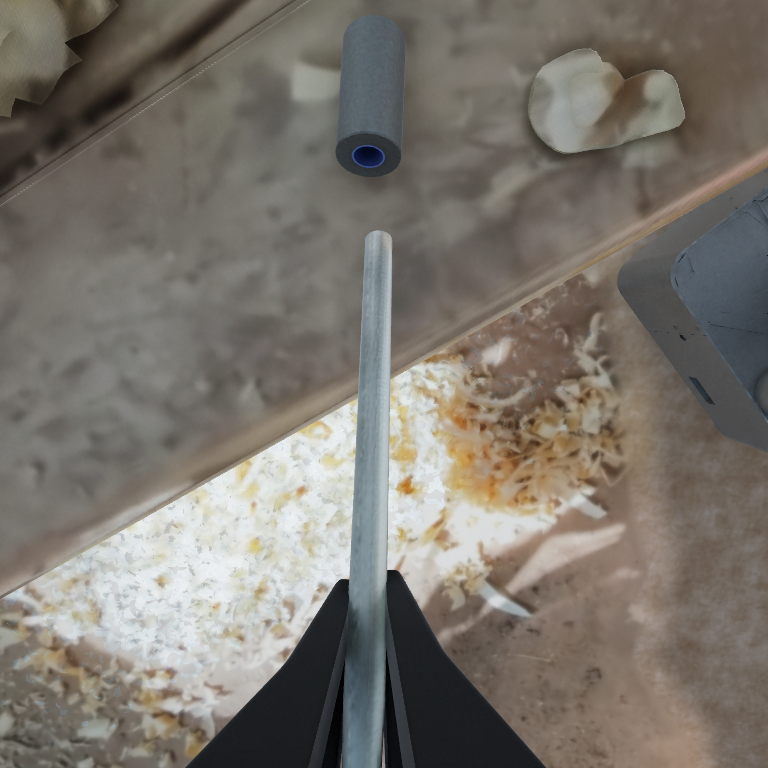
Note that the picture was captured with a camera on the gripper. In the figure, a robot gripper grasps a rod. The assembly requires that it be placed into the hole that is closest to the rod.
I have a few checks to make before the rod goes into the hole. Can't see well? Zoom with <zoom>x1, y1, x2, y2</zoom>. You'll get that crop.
<zoom>240, 90, 500, 350</zoom>
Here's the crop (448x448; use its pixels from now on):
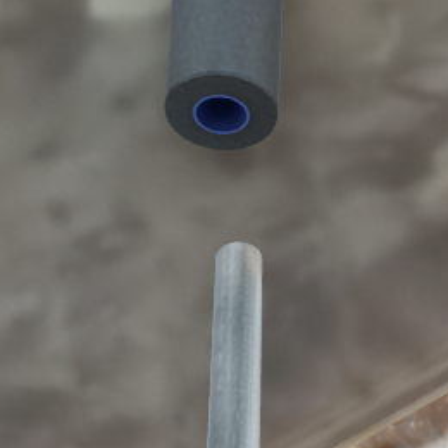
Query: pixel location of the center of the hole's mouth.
(221, 115)
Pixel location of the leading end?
(239, 256)
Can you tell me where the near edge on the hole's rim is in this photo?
(221, 97)
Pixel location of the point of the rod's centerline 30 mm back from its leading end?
(234, 395)
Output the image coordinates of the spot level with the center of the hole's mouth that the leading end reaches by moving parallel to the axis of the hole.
(246, 116)
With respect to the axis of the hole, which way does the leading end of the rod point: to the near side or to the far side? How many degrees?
Far side, 17 deg
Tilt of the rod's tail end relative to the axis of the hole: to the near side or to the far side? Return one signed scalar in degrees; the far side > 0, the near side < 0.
-17
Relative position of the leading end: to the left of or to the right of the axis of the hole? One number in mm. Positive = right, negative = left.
4.6
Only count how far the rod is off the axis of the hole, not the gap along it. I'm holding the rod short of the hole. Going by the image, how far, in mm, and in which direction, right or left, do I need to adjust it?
4.6 mm, left
